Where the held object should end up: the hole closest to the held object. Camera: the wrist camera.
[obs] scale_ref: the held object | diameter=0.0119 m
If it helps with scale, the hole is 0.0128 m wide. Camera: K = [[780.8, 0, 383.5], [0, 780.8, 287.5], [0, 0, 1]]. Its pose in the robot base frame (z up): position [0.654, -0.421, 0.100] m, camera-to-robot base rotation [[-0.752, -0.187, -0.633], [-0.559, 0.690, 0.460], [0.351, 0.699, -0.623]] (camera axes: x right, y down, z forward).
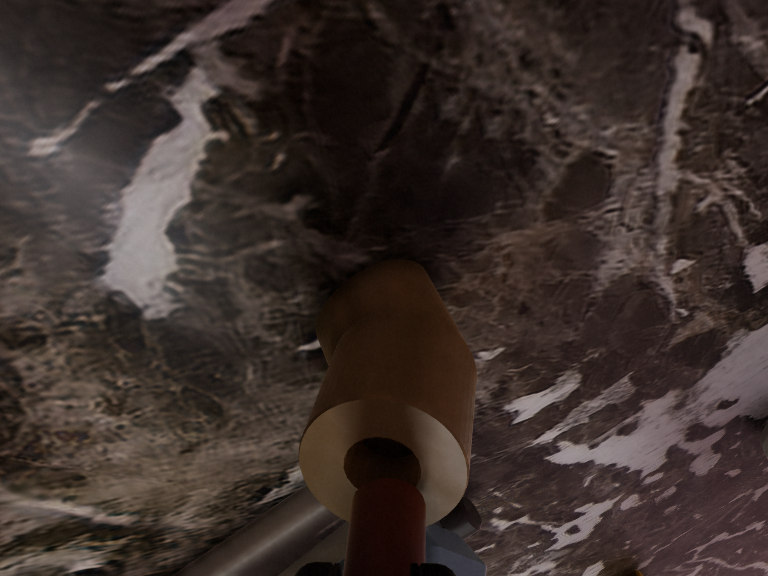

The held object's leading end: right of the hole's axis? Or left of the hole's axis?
Right

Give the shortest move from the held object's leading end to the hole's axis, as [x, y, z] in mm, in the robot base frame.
[3.0, -2.6, -2.1]

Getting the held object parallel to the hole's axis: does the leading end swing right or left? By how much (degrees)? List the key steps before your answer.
Leading end at (389, 500)
10 mm back along its center line: (385, 548)
If it were straight, that would be at (379, 547)
The difference has a component of 6.5 px right
At about 6.63 px/mm, that's 6.5 / 6.63 = 1.0 mm
Its tail end leans asin(1.0 / 10) = 6° that way, so its leading end points left
Answer: 6° right

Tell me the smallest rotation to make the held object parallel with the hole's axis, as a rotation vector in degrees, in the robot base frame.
[-2, 5, 1]

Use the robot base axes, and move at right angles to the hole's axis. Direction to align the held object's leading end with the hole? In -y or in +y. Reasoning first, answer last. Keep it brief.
Move right ≈ -2.2 mm, along [-0.74, -0.42, 0.52]
Move away from the camera ≈ -4.0 mm, along [-0.35, 0.91, 0.25]
y: -2.2 × -0.42 + -4.0 × 0.91 = -2.7 mm
Answer: -y

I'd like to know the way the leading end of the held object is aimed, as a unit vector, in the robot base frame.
[-0.50, 0.04, -0.86]

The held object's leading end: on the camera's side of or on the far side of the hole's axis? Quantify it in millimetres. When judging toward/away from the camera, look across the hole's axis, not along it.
4.0 mm to the far side

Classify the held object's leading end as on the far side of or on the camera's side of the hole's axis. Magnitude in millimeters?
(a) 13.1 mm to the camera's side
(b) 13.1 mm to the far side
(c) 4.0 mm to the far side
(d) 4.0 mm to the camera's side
c
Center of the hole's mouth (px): (382, 468)
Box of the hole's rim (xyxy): [343, 437, 420, 498]
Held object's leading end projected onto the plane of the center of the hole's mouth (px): (391, 489)
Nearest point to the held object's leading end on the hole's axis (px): (379, 479)
